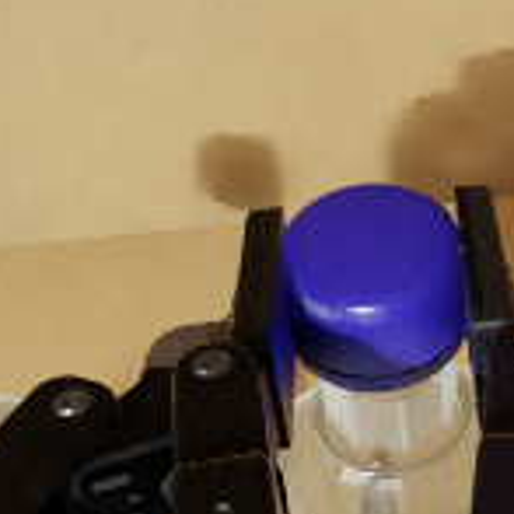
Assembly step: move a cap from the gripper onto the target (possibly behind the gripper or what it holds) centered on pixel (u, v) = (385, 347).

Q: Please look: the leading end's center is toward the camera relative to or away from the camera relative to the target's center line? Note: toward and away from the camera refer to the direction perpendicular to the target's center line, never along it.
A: Toward

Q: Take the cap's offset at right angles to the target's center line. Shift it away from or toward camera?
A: Away

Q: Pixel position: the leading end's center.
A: (378, 320)

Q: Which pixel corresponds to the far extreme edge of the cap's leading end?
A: (370, 256)

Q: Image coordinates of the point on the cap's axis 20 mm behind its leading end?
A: (367, 237)

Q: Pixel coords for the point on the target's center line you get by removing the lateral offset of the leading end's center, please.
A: (379, 300)

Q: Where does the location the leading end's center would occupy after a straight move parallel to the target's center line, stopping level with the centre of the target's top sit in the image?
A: (384, 367)

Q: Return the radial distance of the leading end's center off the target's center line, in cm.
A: 0.46 cm
